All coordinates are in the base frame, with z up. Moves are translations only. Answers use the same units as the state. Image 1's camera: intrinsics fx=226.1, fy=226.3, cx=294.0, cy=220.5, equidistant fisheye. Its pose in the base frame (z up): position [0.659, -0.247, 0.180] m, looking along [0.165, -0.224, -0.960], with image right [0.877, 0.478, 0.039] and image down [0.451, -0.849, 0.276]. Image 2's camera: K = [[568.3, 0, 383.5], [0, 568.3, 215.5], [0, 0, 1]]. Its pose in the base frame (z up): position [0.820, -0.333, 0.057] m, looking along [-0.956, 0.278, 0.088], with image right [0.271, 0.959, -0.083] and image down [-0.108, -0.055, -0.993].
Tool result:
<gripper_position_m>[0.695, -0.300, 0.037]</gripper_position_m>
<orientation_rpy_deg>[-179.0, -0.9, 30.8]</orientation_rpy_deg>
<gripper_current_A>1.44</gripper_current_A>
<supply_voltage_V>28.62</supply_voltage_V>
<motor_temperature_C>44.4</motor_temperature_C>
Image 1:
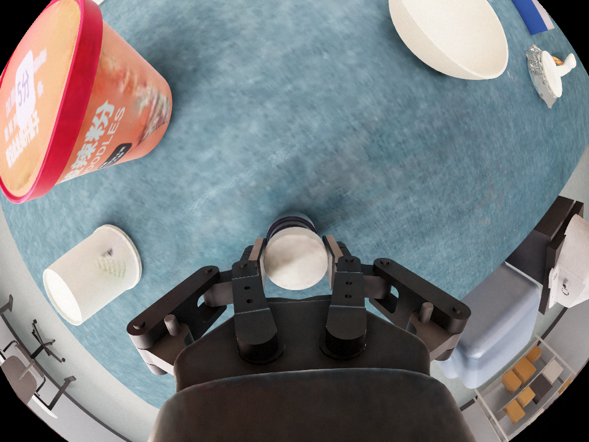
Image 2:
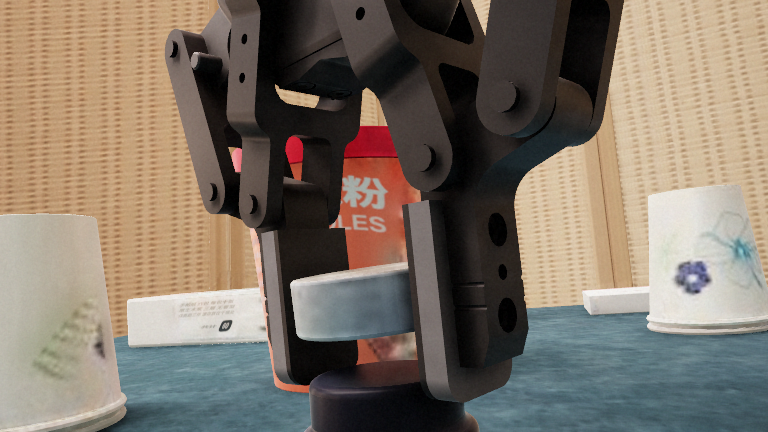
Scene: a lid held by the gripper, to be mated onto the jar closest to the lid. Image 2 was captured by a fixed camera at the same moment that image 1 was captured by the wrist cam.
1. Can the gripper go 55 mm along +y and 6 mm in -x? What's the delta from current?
[-0.006, 0.055, 0.000]
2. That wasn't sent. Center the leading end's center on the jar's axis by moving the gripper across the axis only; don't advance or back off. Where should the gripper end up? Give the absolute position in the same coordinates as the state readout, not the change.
[0.694, -0.301, 0.037]
